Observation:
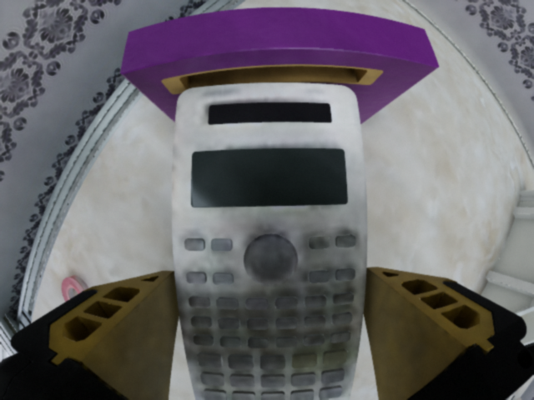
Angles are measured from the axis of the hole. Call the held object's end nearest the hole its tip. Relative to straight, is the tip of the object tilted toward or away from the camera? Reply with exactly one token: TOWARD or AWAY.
AWAY
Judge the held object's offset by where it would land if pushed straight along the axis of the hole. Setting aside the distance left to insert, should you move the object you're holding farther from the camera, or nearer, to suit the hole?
Nearer
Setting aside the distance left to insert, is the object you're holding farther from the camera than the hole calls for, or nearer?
Farther
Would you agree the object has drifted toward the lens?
No
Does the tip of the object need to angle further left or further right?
Further left
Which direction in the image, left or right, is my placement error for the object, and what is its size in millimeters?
Left, 5 mm
